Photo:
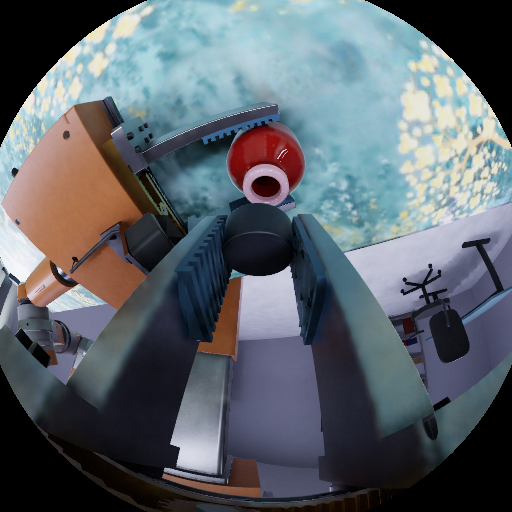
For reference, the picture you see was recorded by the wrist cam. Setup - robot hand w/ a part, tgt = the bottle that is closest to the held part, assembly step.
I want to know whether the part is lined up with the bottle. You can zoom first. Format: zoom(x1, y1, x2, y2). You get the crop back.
zoom(150, 130, 310, 290)
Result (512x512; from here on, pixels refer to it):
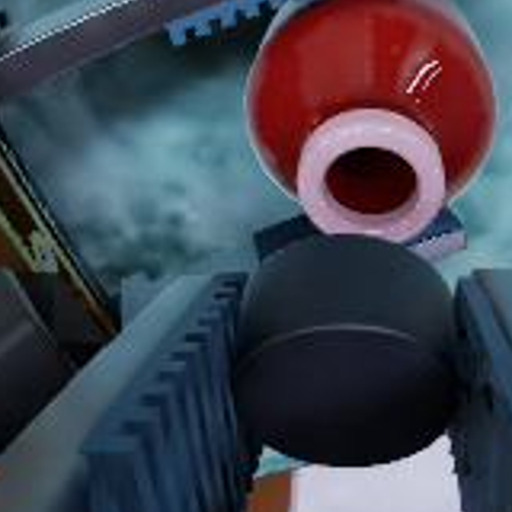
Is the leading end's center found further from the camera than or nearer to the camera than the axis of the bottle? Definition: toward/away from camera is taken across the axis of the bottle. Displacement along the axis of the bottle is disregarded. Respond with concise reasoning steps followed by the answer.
Leading end at x=347, y=318, bottle at x=370, y=192
Gap along the axis ≈ 23.6 mm
Pushed straight on, it lands at x=353, y=207
Its miss has a component of 16.3 px further from the camera
Scale that way ≈ 5.55 px/mm
Offset = 16.3 / 5.55 = 2.9 mm
Answer: Further
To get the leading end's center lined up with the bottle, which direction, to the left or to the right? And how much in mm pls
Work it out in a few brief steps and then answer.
Leading end at x=347, y=318, bottle at x=370, y=192
Gap along the axis ≈ 23.6 mm
Pushed straight on, it lands at x=353, y=207
Its miss has a component of 16.7 px to the left
Scale that way ≈ 6.81 px/mm
Offset = 16.7 / 6.81 = 2.5 mm
Answer: 2.5 mm right
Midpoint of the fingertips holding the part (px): x=349, y=360
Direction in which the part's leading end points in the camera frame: [0.04, -0.78, 0.62]
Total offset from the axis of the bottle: 3.8 mm
